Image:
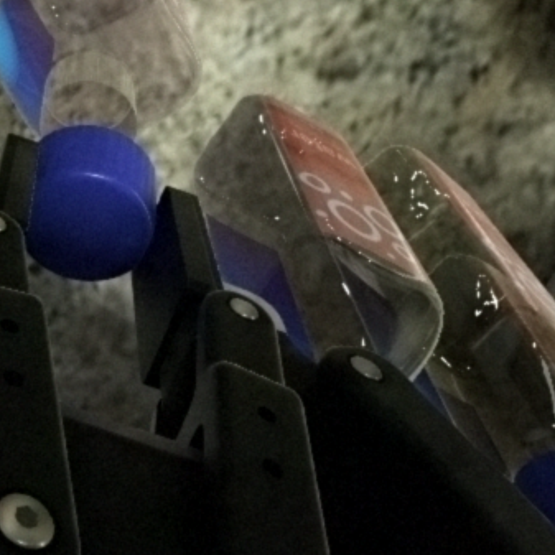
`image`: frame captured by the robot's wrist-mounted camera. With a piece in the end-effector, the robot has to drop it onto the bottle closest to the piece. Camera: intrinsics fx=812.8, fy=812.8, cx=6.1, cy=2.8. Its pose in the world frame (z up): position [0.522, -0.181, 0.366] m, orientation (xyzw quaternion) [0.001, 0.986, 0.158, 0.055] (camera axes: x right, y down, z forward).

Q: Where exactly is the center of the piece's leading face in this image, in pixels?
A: [88, 182]
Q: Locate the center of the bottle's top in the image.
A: [87, 125]
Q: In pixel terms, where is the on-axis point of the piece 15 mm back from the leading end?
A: [84, 225]
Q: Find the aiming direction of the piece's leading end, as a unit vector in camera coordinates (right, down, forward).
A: [0.16, -0.41, 0.90]
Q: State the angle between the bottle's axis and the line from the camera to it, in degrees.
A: 26.6°
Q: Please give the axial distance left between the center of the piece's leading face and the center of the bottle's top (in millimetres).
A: 29.1 mm
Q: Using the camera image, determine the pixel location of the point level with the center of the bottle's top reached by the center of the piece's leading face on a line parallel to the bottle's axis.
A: [90, 124]
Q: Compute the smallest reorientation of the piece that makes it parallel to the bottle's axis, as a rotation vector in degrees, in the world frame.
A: [6, -3, 0]
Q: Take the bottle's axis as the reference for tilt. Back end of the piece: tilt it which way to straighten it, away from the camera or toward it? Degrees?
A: Toward the camera, 6.5°
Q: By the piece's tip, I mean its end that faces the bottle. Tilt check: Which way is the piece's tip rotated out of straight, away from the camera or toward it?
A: The tip is rotated 6.5° toward the camera.
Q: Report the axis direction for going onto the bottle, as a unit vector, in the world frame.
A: [0.00, 0.00, -1.00]
